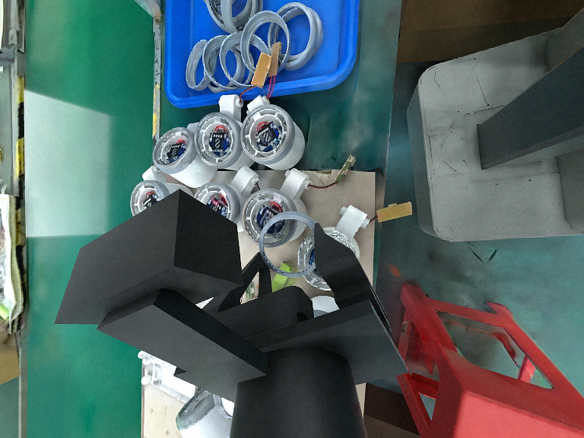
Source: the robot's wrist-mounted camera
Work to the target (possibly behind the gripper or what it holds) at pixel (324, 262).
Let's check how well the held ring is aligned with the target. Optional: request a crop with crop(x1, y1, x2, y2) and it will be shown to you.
crop(200, 140, 410, 350)
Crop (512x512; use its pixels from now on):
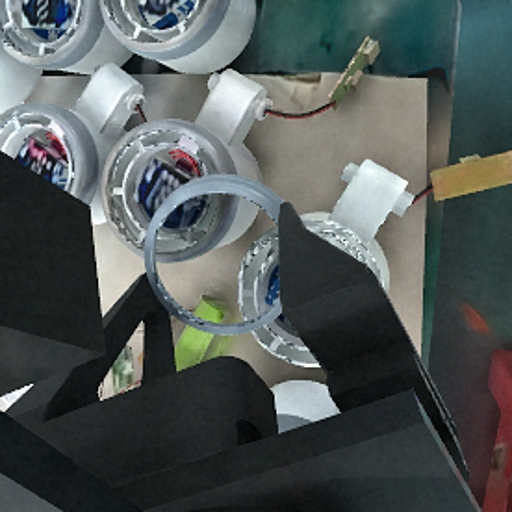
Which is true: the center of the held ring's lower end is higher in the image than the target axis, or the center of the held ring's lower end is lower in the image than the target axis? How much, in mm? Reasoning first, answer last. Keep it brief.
Leading end at (224, 252), target at (303, 298)
Gap along the axis ≈ 8.1 mm
Pushed straight on, it lands at (231, 249)
Its miss has a component of 43.9 px toward the top of the picture
Scale that way ≈ 2.59 px/mm
Offset = 43.9 / 2.59 = 16.9 mm
So: 16.9 mm higher
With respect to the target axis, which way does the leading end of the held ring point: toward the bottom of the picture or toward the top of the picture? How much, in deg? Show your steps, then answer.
Leading end at (224, 252)
10 mm back along its center line: (219, 260)
If it were straight, that would be at (215, 256)
The difference has a component of 3.5 px toward the bottom of the picture
At about 2.77 px/mm, that's 3.5 / 2.77 = 1.3 mm
Its back end leans asin(1.3 / 10) = 7° that way, so its leading end points toward the top of the picture
So: 7° up
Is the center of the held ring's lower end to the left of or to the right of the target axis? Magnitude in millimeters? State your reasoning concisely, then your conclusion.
Leading end at (224, 252), target at (303, 298)
Gap along the axis ≈ 8.1 mm
Pushed straight on, it lands at (231, 249)
Its miss has a component of 72.4 px left
Scale that way ≈ 2.53 px/mm
Offset = 72.4 / 2.53 = 28.6 mm
So: 28.6 mm left
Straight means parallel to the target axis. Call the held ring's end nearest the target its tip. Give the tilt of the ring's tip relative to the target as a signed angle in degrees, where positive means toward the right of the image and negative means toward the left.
-9°
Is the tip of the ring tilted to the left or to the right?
The tip is tilted to the left.
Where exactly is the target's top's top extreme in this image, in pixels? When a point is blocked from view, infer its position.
(304, 229)
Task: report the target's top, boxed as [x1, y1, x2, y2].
[238, 230, 374, 365]
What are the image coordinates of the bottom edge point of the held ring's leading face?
(226, 327)
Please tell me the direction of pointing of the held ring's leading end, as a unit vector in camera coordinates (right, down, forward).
[0.19, -0.16, 0.97]
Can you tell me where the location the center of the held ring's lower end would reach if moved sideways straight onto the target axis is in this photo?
(299, 303)
